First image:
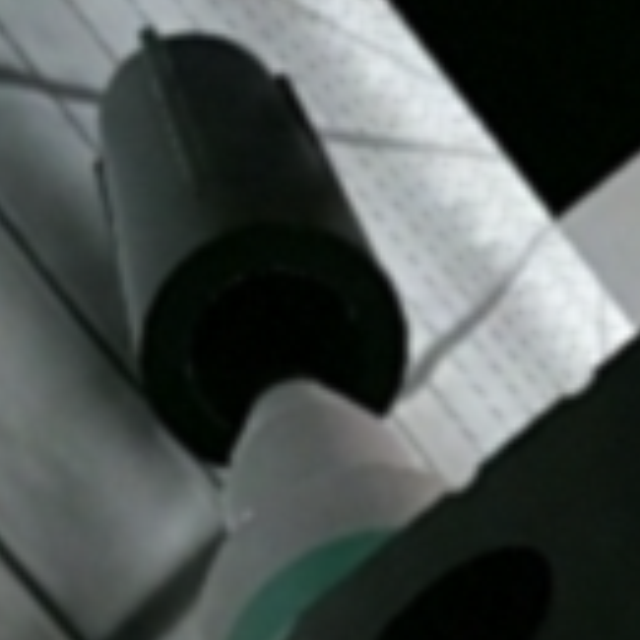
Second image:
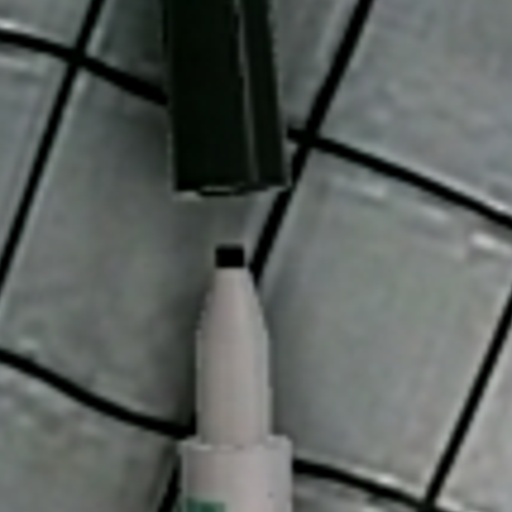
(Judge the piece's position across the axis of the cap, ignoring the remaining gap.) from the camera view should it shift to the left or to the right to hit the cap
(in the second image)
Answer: to the right
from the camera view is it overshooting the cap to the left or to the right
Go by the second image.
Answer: to the left
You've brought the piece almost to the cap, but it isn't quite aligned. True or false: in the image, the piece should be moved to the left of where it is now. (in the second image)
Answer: False
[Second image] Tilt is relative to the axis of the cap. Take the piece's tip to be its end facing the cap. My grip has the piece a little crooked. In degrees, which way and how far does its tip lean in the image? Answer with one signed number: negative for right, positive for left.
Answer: -3.2°
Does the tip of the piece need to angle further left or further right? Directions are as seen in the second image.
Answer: Further left
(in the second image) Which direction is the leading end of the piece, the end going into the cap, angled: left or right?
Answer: right
